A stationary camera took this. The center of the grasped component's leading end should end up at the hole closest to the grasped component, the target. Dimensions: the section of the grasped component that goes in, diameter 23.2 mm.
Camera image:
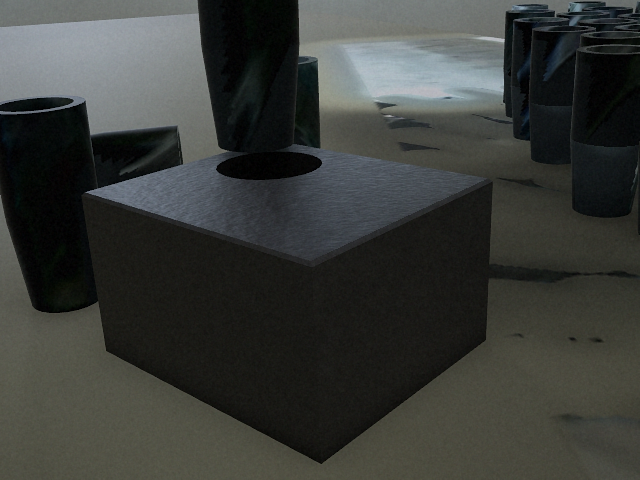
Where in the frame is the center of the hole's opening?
[269, 164]
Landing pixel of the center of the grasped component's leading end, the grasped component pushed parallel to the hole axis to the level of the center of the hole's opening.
[256, 151]
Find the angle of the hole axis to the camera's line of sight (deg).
75
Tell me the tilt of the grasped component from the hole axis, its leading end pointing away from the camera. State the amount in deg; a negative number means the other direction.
-1
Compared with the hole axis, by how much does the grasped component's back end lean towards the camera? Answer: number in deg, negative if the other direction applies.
-1
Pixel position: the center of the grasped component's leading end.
[256, 143]
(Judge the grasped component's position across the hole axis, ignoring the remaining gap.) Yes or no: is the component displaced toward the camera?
No
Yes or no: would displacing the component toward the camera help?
Yes
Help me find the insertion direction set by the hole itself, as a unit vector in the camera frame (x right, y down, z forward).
[0.04, 0.93, 0.36]
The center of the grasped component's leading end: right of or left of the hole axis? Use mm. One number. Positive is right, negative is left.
-2.8
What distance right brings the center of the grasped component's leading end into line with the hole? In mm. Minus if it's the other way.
2.8
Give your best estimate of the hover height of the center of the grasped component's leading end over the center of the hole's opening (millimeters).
2.0
